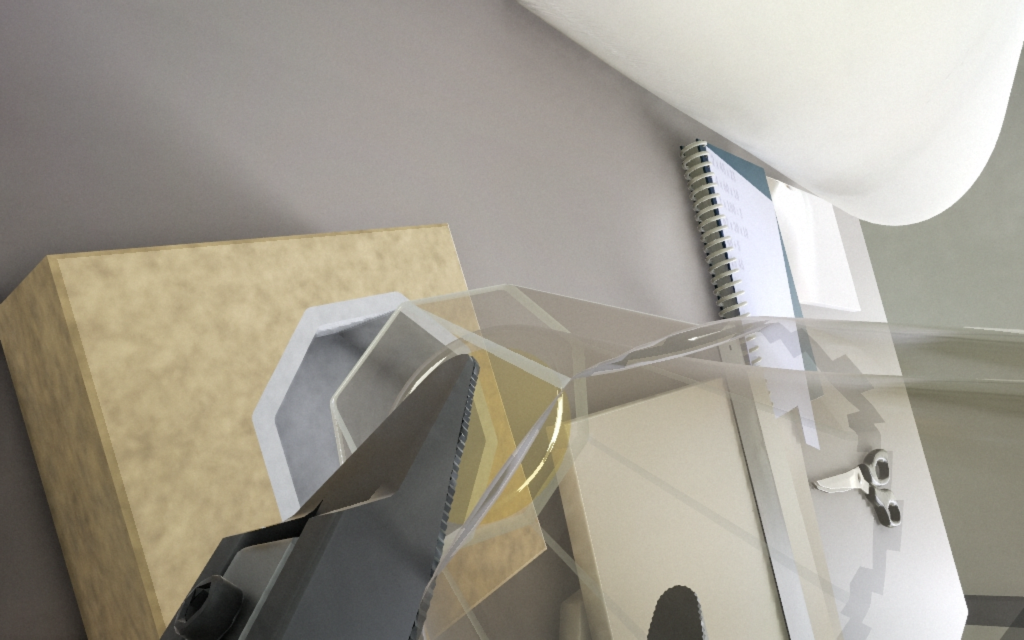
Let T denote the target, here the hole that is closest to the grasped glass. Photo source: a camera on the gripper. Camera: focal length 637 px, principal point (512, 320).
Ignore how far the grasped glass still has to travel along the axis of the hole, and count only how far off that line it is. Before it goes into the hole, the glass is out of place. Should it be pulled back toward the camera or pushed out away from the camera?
Pushed out
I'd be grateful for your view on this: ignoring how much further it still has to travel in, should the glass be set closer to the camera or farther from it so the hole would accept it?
farther
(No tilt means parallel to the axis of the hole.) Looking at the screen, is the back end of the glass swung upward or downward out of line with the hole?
downward
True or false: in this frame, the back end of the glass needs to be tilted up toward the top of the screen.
True
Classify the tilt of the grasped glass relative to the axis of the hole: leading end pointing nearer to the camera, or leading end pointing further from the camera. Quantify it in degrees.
26° further
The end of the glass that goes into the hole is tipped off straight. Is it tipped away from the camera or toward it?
away
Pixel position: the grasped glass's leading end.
(468, 418)
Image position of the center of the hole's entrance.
(395, 431)
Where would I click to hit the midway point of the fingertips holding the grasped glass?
(586, 481)
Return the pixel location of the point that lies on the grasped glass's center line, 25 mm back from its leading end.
(517, 460)
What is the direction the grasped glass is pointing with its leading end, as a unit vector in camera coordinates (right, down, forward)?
[-0.43, -0.19, 0.88]
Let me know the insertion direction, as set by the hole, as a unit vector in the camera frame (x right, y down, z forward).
[-0.74, 0.24, 0.63]
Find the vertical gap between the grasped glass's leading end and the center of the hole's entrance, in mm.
31.5
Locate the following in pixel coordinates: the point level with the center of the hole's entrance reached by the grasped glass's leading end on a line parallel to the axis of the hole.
(383, 435)
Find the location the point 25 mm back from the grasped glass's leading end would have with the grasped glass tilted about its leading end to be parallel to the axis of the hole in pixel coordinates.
(554, 401)
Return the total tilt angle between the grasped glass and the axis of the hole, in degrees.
34
